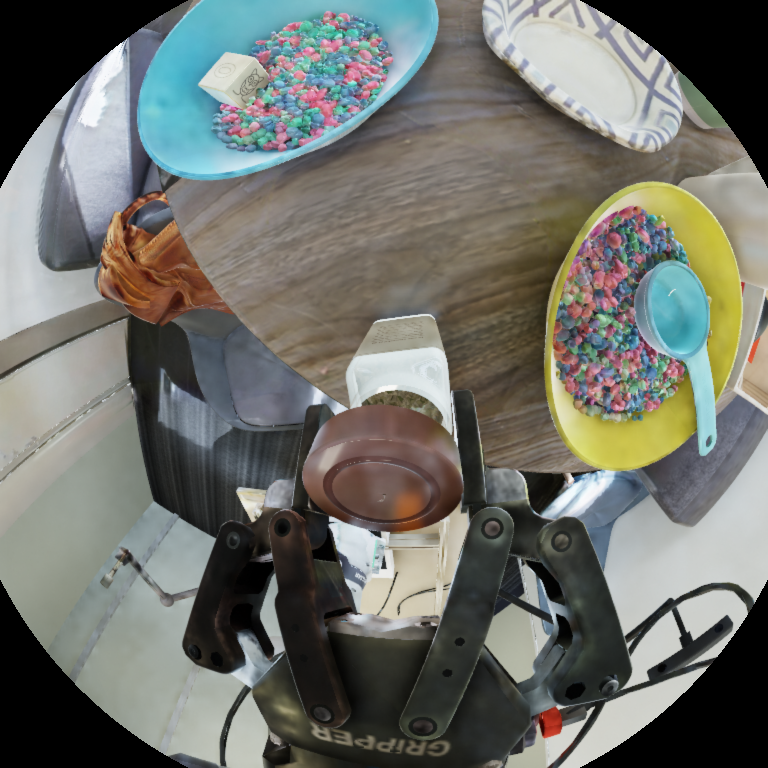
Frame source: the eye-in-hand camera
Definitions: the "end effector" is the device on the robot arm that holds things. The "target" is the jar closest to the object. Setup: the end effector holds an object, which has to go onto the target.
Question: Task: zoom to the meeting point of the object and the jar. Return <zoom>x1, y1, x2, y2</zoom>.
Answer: <zoom>280, 310, 520, 550</zoom>
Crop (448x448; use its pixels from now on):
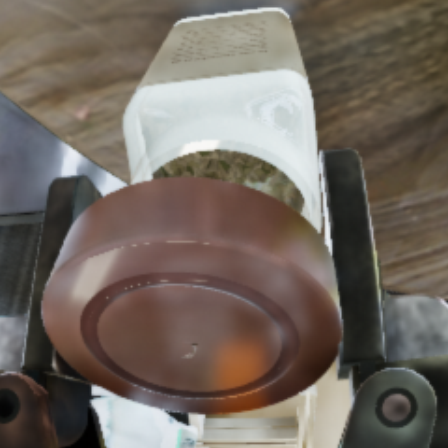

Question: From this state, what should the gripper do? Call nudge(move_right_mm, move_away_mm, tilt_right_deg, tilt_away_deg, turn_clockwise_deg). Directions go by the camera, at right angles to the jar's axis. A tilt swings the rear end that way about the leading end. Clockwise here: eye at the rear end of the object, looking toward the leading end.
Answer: nudge(2.9, 2.0, -1, -8, 0)

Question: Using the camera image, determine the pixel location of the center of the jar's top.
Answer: (220, 230)

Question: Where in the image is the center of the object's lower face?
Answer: (196, 284)

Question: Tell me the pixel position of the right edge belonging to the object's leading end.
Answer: (331, 297)

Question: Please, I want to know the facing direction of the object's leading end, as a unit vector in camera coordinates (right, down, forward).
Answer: [0.10, -0.55, 0.83]

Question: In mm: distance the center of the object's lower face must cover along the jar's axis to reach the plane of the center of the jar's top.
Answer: 18.9 mm

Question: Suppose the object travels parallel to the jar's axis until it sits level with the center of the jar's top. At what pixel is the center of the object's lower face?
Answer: (206, 220)

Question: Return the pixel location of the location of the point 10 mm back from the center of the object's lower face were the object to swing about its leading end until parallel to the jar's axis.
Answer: (189, 327)
